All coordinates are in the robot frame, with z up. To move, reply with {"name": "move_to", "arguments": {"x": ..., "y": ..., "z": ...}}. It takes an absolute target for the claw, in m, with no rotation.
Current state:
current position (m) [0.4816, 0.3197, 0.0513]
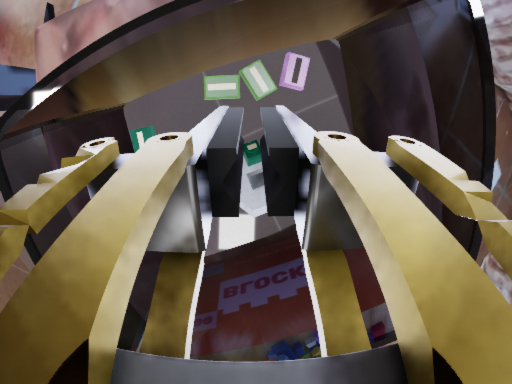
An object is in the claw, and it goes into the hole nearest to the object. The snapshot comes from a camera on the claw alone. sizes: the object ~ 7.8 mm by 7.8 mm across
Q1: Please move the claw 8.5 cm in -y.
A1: {"name": "move_to", "arguments": {"x": 0.4816, "y": 0.2347, "z": 0.0513}}
